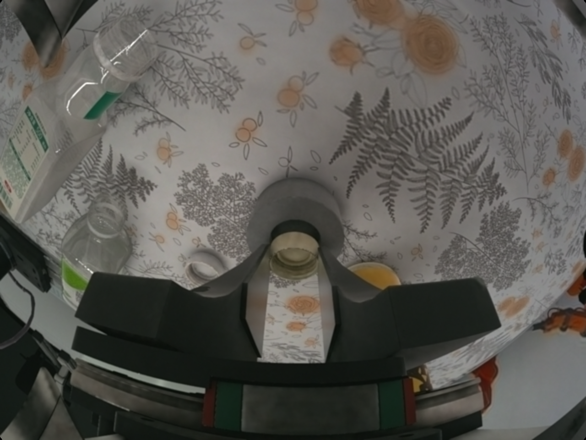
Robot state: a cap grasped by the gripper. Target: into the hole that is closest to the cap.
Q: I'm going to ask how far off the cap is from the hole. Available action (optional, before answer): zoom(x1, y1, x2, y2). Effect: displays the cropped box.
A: zoom(240, 190, 340, 290)
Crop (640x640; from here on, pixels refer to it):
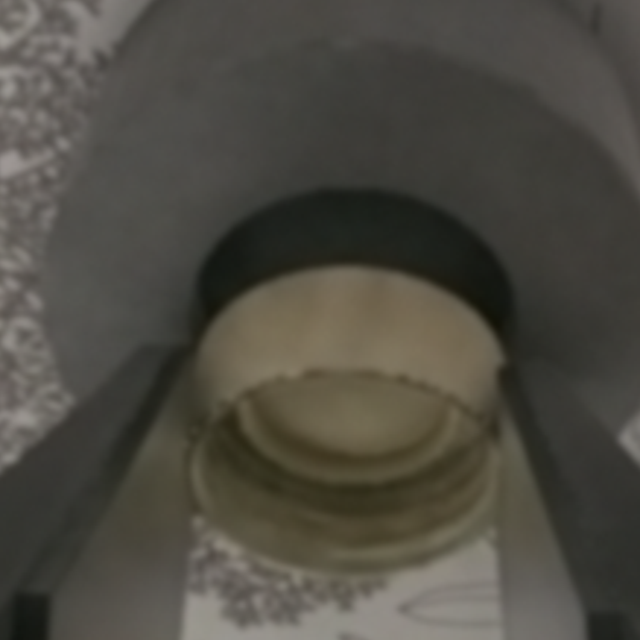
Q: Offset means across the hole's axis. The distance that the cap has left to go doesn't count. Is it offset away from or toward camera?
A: Away
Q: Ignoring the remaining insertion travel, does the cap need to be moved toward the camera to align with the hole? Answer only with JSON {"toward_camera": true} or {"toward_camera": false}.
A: {"toward_camera": true}
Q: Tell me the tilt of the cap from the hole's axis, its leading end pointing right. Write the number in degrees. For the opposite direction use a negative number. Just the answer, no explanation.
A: -0.7
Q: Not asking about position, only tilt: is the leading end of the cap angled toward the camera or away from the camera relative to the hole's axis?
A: Toward
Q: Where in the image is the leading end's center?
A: (350, 378)
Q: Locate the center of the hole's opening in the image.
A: (352, 328)
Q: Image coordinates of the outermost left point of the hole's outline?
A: (187, 319)
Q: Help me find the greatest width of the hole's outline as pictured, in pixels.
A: 330
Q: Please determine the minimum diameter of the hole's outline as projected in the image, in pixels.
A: 266
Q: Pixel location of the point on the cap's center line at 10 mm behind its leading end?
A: (347, 456)
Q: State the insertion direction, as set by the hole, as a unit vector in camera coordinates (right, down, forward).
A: [0.04, -0.53, 0.85]
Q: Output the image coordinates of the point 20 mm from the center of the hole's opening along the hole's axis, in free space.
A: (345, 463)
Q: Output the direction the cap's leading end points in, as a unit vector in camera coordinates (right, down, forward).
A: [0.03, -0.64, 0.76]
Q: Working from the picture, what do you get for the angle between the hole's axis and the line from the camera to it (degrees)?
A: 36.7
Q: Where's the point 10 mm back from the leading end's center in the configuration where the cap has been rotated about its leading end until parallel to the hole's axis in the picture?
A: (347, 445)
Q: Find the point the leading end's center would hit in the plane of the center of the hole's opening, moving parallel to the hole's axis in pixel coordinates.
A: (352, 352)
